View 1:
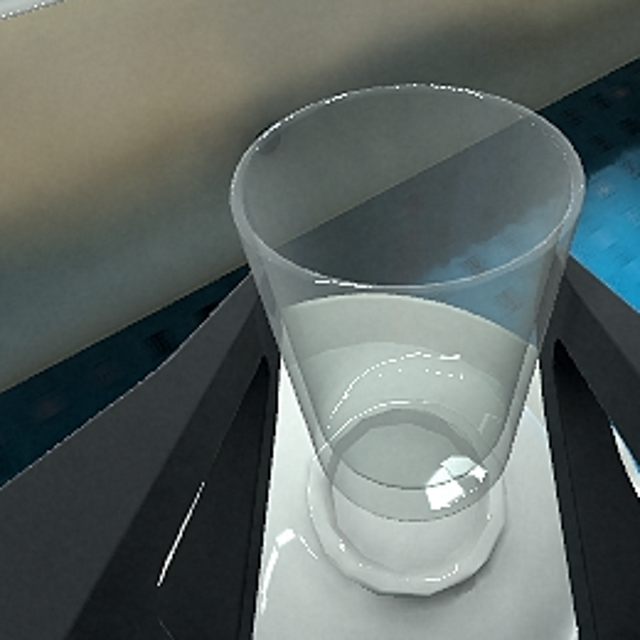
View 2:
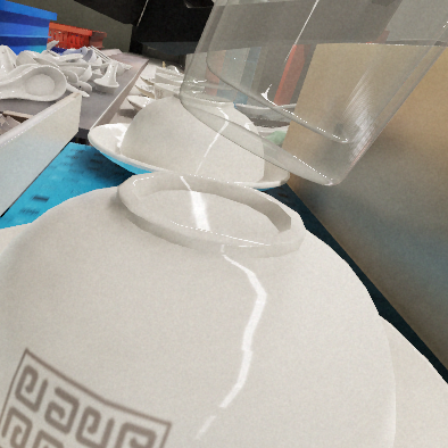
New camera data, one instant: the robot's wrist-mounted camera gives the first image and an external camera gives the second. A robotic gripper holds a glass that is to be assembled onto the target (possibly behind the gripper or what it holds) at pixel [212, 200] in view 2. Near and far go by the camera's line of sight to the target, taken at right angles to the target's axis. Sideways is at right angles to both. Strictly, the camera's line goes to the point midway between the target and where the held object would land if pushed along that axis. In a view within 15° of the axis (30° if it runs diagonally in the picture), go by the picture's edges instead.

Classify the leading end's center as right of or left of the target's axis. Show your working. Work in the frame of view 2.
Leading end at [254, 143], target at [212, 200]
Gap along the axis ≈ 15.9 mm
Pushed straight on, it lands at [237, 209]
Its miss has a component of 26.2 px right
Scale that way ≈ 4.2 px/mm
Offset = 26.2 / 4.2 = 6.2 mm
So: Right
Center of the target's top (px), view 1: [407, 488]
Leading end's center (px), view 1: [412, 437]
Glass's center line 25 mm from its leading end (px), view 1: [410, 361]
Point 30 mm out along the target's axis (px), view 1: [430, 442]
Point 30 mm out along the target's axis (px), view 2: [243, 71]
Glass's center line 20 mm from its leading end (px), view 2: [304, 57]
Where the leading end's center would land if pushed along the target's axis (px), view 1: [402, 461]
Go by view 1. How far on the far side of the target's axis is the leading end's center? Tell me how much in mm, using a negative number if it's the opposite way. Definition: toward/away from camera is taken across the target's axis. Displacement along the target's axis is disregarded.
5.3
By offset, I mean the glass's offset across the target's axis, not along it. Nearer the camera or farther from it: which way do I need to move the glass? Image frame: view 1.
Nearer the camera.
